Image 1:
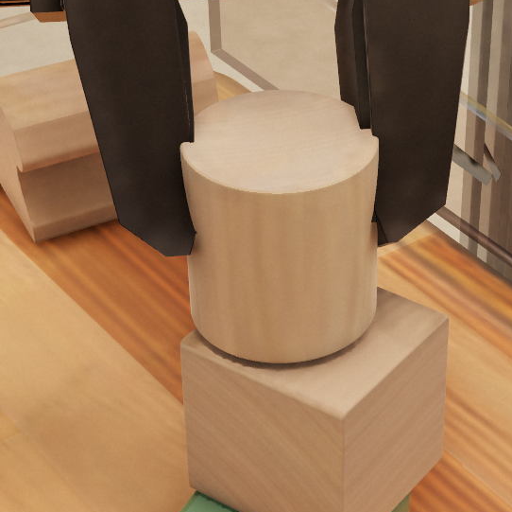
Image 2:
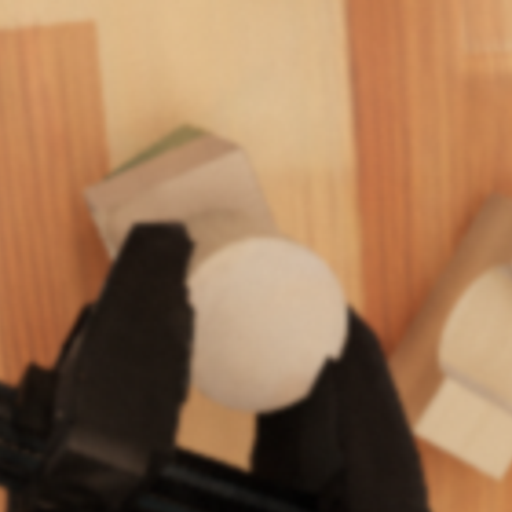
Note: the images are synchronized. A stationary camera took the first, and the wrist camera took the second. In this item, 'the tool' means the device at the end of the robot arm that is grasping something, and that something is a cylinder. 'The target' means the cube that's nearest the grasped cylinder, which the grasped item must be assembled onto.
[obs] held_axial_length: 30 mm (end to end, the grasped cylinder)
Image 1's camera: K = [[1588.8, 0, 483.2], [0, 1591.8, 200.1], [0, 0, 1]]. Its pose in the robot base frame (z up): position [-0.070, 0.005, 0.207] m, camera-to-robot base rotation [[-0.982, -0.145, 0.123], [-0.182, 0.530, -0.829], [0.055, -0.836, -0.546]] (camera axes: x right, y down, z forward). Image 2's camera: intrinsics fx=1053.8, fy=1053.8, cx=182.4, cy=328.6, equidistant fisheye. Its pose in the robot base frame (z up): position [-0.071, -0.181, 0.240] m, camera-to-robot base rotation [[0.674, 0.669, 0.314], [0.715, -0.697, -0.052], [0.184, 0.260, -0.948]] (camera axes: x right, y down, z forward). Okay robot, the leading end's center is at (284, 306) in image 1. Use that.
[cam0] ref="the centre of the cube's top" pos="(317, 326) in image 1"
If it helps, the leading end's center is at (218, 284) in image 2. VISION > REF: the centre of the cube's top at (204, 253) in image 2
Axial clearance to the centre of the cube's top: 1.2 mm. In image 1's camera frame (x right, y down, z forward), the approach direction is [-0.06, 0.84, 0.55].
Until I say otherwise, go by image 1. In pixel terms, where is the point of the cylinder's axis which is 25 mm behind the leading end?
(280, 167)
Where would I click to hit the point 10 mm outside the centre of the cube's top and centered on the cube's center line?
(316, 272)
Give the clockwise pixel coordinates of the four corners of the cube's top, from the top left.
(176, 340), (294, 248), (451, 312), (343, 416)
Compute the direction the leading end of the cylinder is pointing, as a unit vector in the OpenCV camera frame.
[-0.05, 0.83, 0.55]
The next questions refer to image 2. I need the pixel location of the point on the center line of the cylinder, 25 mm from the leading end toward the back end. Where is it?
(254, 319)
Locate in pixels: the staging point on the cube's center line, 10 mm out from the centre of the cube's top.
(215, 264)
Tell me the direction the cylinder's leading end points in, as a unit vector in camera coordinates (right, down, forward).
[-0.19, -0.26, 0.95]
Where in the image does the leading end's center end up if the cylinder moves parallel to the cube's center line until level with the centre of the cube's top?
(216, 283)
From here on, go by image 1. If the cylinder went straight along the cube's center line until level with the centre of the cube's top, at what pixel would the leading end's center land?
(284, 312)
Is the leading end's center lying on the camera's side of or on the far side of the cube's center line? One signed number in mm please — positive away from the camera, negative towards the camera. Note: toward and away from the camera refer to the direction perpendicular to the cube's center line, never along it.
4
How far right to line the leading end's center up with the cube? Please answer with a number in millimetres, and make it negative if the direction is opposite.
5
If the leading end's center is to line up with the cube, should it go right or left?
right
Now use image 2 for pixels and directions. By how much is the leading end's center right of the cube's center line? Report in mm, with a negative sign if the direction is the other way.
2
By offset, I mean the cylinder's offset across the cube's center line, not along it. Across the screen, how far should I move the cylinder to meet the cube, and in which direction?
2 mm to the left
